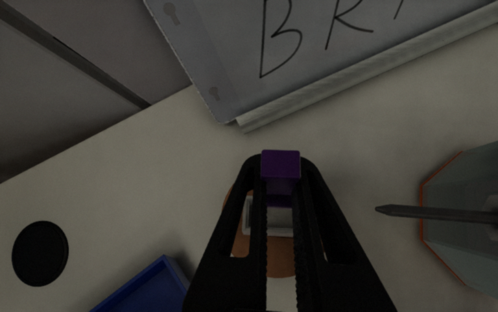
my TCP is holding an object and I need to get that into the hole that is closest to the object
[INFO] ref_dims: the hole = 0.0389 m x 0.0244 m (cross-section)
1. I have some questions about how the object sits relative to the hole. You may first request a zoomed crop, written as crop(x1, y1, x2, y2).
crop(170, 72, 410, 312)
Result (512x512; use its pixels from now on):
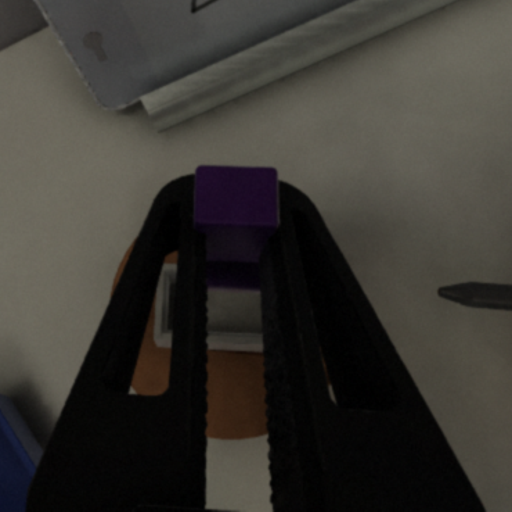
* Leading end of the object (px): (217, 313)
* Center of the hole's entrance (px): (225, 313)
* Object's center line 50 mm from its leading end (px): (223, 275)
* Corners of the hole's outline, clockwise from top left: (170, 271), (287, 282), (282, 358), (164, 345)
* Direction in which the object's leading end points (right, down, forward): [0.04, 0.38, 0.92]
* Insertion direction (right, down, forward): [0.15, 0.16, 0.98]
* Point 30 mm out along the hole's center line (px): (218, 319)
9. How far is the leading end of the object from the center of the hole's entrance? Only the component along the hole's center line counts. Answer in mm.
Unclear from nearly end-on: roughly 0 to 11 mm. A side view would settle it.
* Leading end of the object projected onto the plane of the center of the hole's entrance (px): (219, 311)
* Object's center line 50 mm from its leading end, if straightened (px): (203, 323)
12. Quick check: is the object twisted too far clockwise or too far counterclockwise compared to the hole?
counterclockwise
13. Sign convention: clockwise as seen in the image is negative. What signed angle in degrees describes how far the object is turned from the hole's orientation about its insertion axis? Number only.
4
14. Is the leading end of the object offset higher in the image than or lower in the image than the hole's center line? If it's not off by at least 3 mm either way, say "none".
none
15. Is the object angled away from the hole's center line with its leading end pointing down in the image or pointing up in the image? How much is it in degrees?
Down, 13 degrees
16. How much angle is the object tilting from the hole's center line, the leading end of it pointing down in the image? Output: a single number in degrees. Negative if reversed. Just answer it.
13
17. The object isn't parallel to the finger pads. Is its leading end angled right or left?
Right
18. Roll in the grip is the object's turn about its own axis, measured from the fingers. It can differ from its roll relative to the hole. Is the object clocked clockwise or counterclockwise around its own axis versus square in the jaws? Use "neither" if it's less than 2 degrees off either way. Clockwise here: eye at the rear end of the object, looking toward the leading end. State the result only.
neither
